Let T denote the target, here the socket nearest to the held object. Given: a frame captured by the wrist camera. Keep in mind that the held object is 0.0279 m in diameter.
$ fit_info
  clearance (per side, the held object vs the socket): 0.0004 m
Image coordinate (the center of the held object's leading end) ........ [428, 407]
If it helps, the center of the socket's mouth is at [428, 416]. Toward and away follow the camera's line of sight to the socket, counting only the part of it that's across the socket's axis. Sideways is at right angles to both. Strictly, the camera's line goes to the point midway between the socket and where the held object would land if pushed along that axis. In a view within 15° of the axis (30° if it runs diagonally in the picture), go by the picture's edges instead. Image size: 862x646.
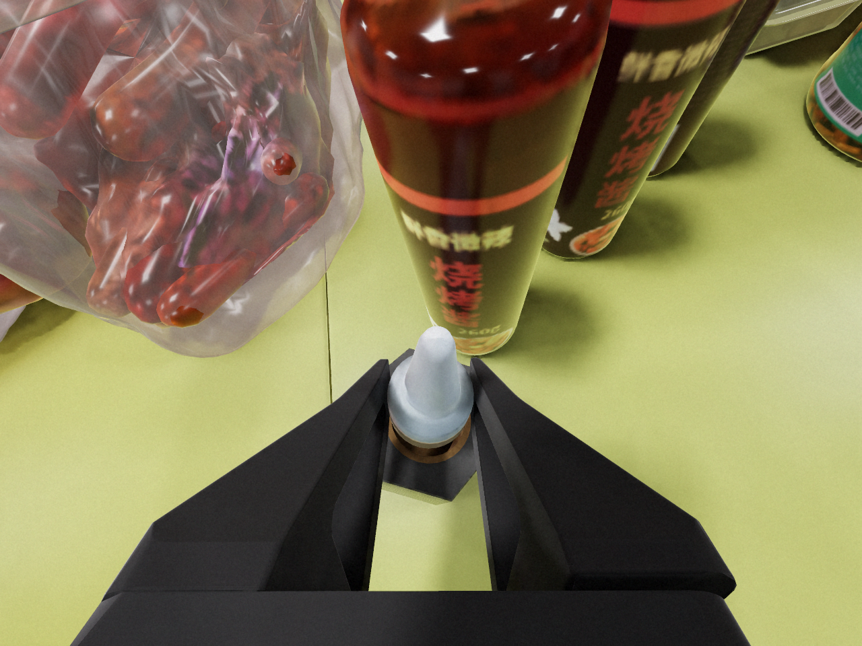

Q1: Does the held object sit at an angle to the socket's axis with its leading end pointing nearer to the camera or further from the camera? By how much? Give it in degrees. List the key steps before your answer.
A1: Leading end at [428, 407]
50 mm back along its center line: [436, 355]
If it were straight, that would be at [464, 346]
The difference has a component of 21.4 px nearer to the camera
At about 3.82 px/mm, that's 21.4 / 3.82 = 5.6 mm
Its rear end leans asin(5.6 / 50) = 6° that way, so its leading end points further from the camera
So: 6° further
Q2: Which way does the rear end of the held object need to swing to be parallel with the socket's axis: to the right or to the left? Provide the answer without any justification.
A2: Right
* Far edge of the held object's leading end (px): [448, 375]
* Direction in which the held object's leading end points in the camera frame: [-0.04, 0.46, 0.89]
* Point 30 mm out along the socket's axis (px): [444, 391]
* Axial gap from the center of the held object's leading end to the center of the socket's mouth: 10.7 mm
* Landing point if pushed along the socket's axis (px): [424, 415]
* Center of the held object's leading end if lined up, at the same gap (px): [433, 408]
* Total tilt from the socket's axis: 8°
